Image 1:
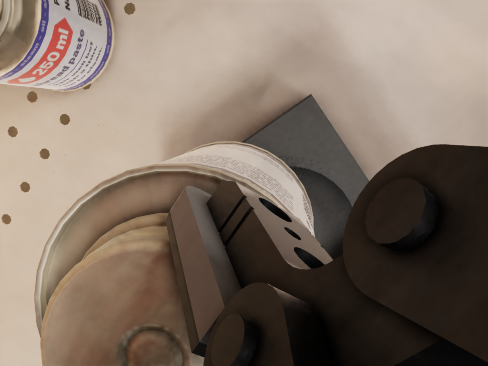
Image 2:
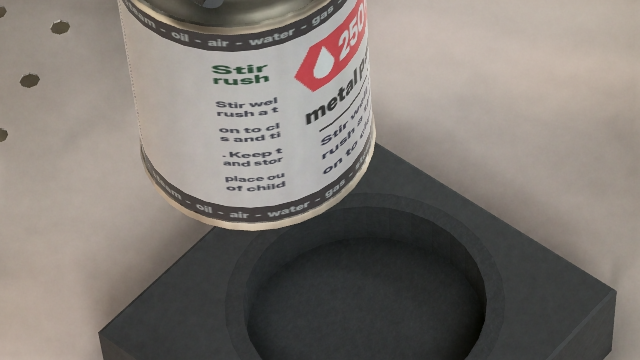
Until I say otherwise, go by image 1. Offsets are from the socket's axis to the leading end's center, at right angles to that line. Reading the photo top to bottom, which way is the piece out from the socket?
Toward the top

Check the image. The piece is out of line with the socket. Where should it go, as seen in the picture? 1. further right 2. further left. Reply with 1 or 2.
1

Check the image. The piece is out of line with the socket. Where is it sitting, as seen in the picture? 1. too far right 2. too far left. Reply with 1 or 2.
2

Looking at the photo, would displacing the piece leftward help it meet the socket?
No
